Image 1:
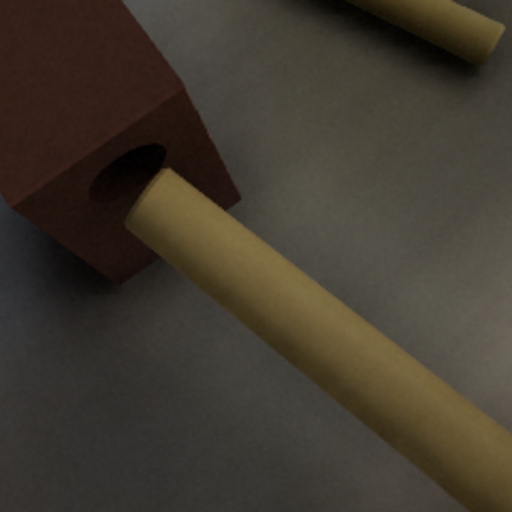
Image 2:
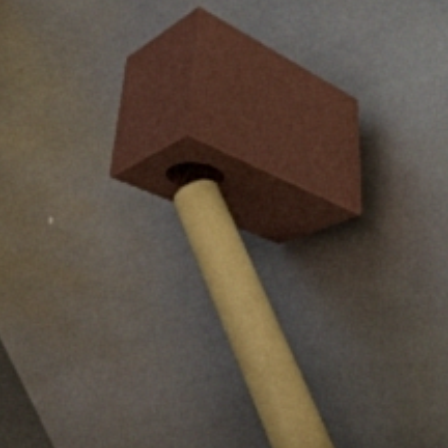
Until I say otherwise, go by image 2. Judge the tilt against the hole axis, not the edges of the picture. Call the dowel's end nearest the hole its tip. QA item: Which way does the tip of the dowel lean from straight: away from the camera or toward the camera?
The tip leans 6° away from the camera.
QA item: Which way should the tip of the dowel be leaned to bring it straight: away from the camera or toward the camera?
The tip should be leaned 6° toward the camera.
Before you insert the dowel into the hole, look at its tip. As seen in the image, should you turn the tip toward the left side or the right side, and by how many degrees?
The right side, 24 degrees
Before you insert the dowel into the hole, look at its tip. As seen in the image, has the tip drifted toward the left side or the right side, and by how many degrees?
The left side, 24 degrees
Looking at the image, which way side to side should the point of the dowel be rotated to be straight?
Right
